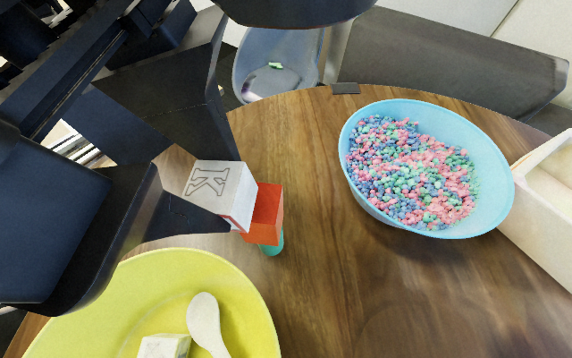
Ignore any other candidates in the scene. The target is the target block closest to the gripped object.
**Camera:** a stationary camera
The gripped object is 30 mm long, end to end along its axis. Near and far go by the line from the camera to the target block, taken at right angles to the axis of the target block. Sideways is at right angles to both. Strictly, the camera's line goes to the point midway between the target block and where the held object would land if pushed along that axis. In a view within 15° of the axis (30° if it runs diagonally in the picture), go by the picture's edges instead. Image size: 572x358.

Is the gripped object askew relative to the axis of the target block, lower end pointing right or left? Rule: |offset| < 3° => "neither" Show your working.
Lower end at [232, 207]
30 mm back along its center line: [211, 184]
If it were straight, that would be at [219, 184]
The difference has a component of 7.4 px left
At about 2.09 px/mm, that's 7.4 / 2.09 = 3.5 mm
Its back end leans asin(3.5 / 30) = 7° that way, so its lower end points right
Answer: right
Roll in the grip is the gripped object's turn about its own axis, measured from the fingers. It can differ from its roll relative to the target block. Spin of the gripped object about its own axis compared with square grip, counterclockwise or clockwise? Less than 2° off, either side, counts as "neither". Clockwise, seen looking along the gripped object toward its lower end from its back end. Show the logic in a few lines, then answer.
Across its lower end, its midline runs from [225, 231] to [237, 186]
Square in the fingers, that would run from [226, 231] to [237, 186]
So it's rolled about 1° clockwise
Answer: neither
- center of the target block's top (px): [257, 201]
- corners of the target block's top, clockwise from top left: [240, 178], [282, 184], [275, 226], [228, 219]
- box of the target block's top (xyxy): [228, 178, 282, 226]
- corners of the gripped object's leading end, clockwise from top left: [217, 184], [258, 187], [248, 233], [203, 228]
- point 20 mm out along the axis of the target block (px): [253, 186]
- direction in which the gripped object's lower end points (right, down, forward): [0.12, 0.49, 0.86]
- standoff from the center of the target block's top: 4.4 mm
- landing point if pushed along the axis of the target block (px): [233, 209]
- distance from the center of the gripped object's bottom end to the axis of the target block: 16.0 mm
